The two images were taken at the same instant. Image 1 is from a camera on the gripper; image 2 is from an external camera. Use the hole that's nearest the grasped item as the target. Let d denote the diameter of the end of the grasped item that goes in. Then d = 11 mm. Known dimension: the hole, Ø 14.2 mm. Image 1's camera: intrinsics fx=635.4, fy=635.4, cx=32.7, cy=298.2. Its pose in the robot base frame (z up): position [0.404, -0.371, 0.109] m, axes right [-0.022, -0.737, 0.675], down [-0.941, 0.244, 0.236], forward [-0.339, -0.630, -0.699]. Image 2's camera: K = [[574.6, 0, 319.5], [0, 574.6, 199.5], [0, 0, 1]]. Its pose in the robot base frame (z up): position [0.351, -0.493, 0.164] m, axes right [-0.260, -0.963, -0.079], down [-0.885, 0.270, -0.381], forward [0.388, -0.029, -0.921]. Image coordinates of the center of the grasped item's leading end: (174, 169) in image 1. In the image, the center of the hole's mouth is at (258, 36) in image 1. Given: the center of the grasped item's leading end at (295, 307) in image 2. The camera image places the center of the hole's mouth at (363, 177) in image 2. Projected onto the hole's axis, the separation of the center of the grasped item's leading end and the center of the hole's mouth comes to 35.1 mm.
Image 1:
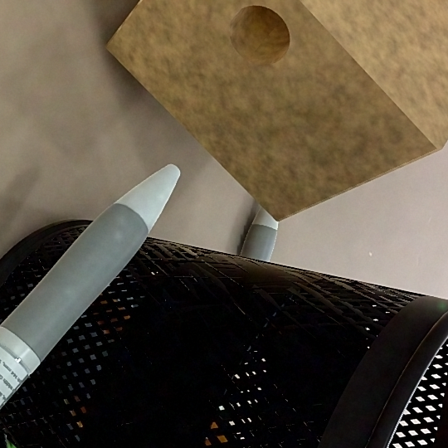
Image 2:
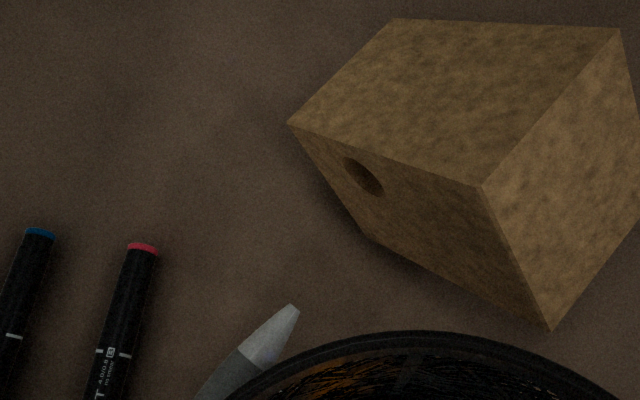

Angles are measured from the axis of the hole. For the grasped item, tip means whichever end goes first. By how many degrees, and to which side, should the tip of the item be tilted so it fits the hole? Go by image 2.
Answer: 4° to the right
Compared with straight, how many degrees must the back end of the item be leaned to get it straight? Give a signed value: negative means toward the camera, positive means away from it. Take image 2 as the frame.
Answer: -4°
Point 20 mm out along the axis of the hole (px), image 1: (212, 90)
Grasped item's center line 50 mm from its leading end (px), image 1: (20, 343)
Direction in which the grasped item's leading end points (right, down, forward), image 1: [0.65, -0.72, 0.25]
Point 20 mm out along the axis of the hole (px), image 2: (309, 234)
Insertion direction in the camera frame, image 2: [0.67, -0.70, 0.23]
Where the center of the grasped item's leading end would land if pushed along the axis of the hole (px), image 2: (390, 203)
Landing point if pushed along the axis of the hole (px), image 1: (255, 72)
